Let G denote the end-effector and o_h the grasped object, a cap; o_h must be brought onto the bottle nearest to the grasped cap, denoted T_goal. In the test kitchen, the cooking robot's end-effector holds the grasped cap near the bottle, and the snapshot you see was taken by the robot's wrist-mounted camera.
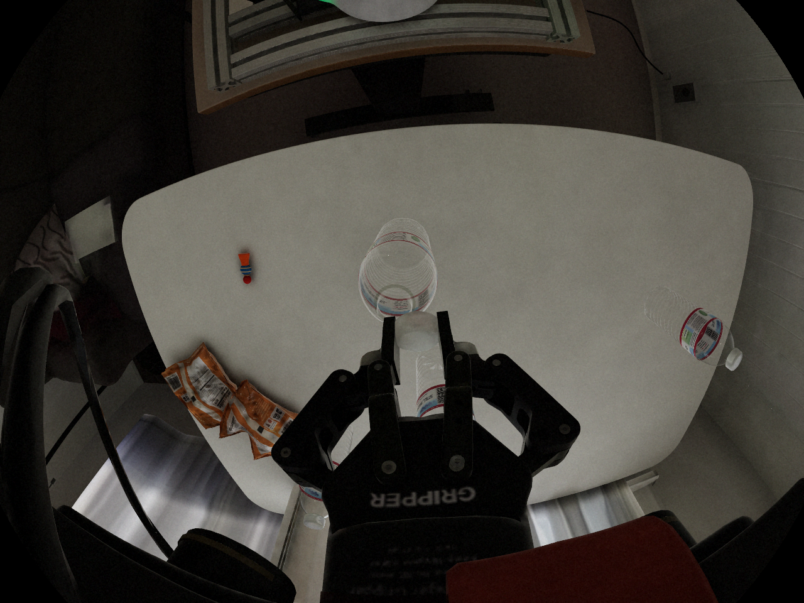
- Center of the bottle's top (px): (394, 310)
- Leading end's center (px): (416, 325)
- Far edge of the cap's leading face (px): (415, 338)
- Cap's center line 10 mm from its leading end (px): (417, 338)
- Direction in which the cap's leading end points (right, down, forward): [-0.04, -0.76, 0.65]
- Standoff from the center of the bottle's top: 8 mm
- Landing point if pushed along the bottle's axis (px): (416, 319)
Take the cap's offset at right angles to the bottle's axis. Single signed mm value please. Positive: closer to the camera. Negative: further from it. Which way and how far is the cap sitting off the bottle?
-6
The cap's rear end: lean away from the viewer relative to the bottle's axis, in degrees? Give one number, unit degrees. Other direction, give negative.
26
